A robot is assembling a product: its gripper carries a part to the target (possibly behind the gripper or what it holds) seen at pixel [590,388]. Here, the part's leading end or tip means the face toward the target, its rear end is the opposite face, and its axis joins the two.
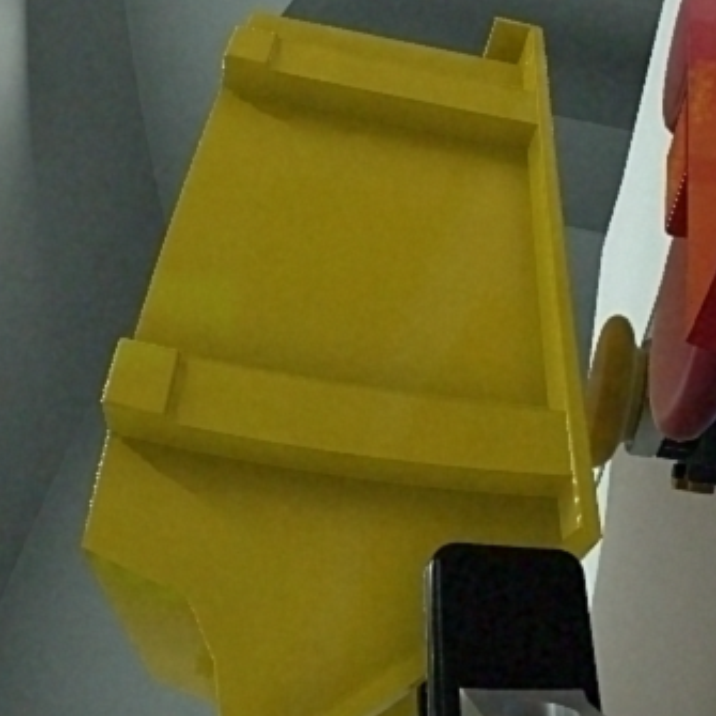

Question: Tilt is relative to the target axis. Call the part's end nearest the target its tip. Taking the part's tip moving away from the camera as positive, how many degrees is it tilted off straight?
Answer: 13°
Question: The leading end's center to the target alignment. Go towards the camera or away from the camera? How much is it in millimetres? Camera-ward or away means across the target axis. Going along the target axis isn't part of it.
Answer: Hard to tell from this view: probably between 16 mm towards and 6 mm away. A closer look or another angle would help.
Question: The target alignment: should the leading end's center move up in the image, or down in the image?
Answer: Down
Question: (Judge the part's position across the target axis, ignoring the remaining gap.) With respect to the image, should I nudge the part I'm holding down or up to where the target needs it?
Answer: down
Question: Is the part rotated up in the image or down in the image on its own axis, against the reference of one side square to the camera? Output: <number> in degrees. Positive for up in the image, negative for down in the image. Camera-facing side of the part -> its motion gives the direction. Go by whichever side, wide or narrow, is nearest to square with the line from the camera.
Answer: 35
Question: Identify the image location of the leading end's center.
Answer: (497, 363)
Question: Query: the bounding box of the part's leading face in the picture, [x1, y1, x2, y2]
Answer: [452, 27, 604, 691]
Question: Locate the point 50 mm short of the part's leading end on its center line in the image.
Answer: (296, 332)
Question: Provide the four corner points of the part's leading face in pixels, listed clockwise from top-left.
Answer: (543, 27), (604, 543), (462, 691), (452, 282)
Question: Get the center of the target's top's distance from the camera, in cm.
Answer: 21.4 cm
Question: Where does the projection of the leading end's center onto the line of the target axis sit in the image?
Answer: (495, 371)
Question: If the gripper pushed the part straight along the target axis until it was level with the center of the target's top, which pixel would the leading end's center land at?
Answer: (593, 381)
